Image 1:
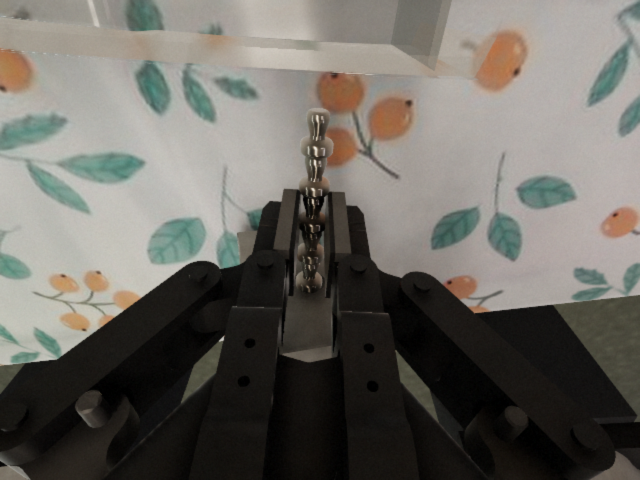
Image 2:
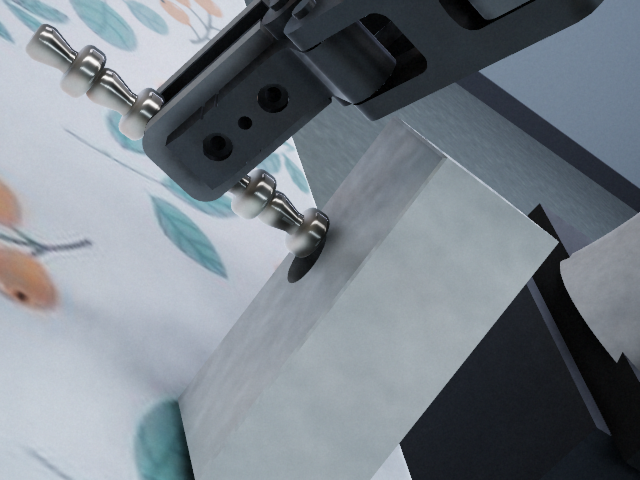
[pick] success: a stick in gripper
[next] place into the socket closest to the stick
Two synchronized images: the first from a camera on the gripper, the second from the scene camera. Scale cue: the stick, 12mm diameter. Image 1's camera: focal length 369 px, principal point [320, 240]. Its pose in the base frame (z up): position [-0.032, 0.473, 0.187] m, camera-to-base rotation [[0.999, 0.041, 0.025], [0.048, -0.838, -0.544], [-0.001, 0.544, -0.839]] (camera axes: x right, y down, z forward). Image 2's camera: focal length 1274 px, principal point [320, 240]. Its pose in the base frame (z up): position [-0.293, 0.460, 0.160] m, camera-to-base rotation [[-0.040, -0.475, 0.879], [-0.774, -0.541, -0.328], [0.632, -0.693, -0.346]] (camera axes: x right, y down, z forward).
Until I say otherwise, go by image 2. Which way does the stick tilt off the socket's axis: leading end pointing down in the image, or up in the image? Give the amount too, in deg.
down, 1 degree
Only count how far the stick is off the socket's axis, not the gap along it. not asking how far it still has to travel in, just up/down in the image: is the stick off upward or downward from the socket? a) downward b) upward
b
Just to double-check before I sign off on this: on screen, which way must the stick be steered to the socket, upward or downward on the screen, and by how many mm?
Downward, 4.7 mm
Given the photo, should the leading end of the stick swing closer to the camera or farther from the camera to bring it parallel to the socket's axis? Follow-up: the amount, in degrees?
0 degrees
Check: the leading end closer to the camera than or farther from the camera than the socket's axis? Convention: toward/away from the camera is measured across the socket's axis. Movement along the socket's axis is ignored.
closer
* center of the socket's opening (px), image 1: [310, 281]
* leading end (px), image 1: [308, 286]
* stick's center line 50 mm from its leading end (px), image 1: [314, 186]
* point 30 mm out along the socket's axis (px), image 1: [312, 226]
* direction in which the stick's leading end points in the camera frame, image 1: [-0.06, 0.83, 0.55]
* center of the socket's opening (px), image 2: [306, 256]
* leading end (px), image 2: [316, 239]
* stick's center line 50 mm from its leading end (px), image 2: [141, 114]
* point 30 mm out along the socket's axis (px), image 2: [204, 186]
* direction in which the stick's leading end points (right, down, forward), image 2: [0.77, 0.55, 0.32]
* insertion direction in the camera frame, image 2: [0.77, 0.54, 0.33]
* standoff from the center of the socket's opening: 1.4 mm
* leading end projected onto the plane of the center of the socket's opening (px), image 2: [321, 242]
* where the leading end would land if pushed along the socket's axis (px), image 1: [308, 288]
